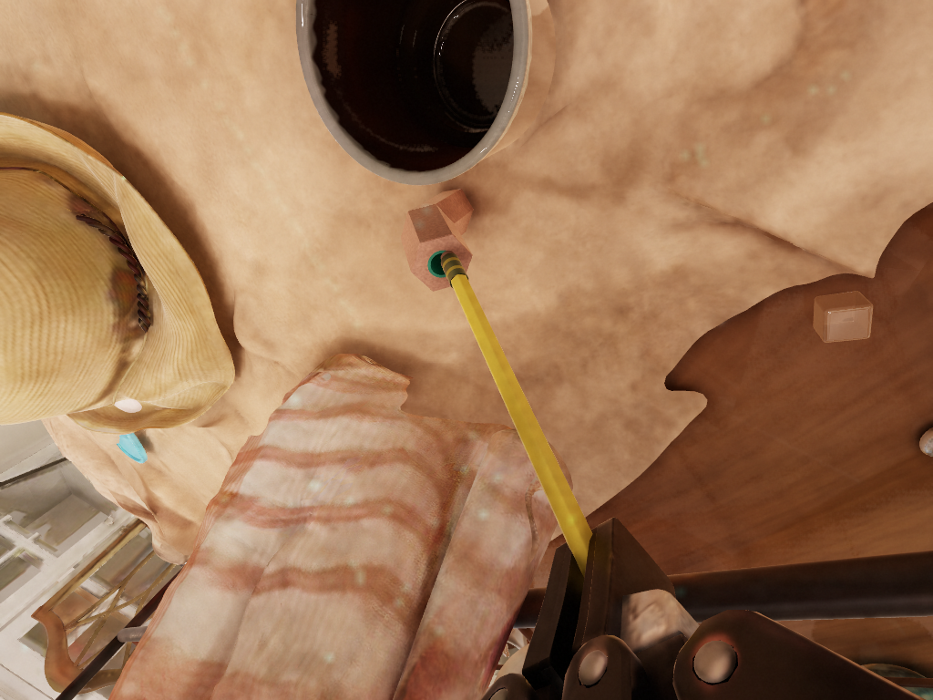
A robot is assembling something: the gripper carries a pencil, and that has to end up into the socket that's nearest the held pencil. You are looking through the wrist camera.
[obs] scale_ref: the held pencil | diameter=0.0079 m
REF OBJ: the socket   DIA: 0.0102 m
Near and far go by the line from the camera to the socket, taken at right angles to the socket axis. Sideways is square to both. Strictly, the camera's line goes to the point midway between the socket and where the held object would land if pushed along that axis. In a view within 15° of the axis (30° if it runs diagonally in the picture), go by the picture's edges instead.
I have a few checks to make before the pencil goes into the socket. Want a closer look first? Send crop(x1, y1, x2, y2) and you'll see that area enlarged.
crop(390, 200, 490, 300)
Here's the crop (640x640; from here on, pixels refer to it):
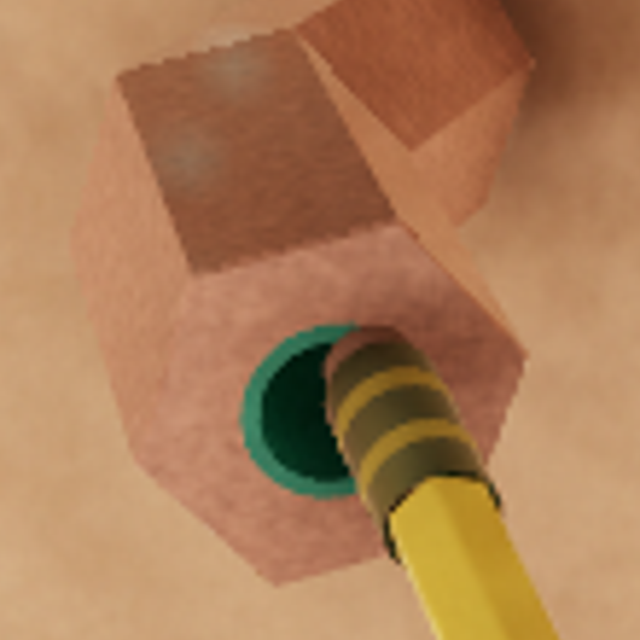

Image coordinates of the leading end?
(365,357)

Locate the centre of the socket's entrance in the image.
(334,412)

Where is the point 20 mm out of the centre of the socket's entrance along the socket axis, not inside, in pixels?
(398,555)

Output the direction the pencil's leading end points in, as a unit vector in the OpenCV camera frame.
[-0.30, -0.72, 0.63]

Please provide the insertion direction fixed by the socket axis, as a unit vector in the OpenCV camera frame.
[-0.24, -0.60, 0.77]

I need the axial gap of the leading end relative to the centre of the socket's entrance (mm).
1

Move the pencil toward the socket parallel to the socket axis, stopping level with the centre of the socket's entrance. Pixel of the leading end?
(361,349)

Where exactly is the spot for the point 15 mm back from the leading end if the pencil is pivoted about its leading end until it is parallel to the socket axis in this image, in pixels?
(415,459)

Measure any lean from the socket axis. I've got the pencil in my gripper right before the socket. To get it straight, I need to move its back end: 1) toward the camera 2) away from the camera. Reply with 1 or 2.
1

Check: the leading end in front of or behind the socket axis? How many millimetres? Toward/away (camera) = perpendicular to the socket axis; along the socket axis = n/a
3 mm in front

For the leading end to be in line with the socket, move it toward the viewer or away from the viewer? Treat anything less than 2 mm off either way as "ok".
Away
